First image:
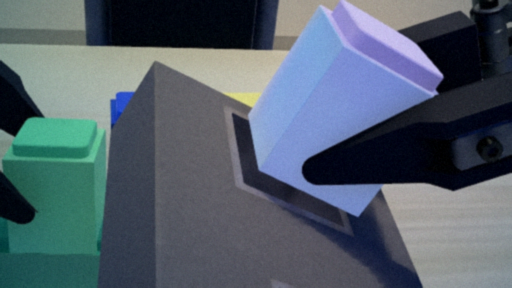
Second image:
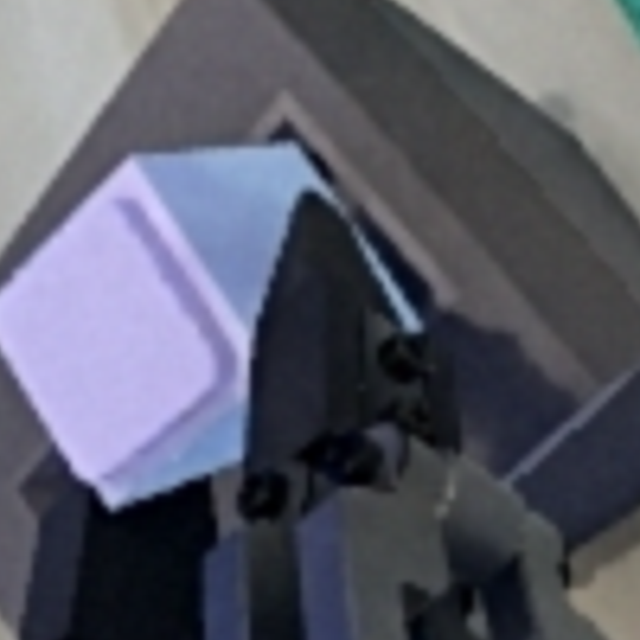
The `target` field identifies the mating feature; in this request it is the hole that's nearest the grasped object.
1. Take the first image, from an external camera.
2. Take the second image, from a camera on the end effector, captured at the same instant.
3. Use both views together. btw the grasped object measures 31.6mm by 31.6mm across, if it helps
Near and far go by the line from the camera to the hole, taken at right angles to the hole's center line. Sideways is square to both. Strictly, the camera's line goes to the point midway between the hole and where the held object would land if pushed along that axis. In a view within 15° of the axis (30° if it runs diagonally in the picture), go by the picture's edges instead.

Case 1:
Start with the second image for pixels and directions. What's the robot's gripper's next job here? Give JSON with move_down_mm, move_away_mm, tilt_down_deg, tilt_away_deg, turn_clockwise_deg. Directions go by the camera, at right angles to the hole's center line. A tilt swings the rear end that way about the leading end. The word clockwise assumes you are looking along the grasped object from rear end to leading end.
{"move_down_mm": -2.4, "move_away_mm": 0.0, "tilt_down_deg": 3, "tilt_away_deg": 4, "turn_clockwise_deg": -5}
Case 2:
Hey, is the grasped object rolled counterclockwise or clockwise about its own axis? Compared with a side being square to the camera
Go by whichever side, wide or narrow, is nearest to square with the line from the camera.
Counterclockwise
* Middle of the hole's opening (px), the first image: x=286, y=167
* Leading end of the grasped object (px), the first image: x=300, y=163
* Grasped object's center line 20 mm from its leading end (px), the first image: x=340, y=107
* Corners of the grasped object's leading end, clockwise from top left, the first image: x=247, y=114, x=335, y=158, x=358, y=217, x=258, y=170
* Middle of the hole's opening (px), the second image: x=292, y=277
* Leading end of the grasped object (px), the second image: x=283, y=299
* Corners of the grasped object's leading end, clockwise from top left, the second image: x=156, y=273, x=296, y=142, x=424, y=327, x=270, y=449
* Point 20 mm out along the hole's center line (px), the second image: x=209, y=306
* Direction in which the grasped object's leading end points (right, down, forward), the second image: [0.61, -0.10, 0.79]
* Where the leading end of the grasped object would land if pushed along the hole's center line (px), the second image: x=297, y=294
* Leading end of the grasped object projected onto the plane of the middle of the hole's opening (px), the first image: x=293, y=172
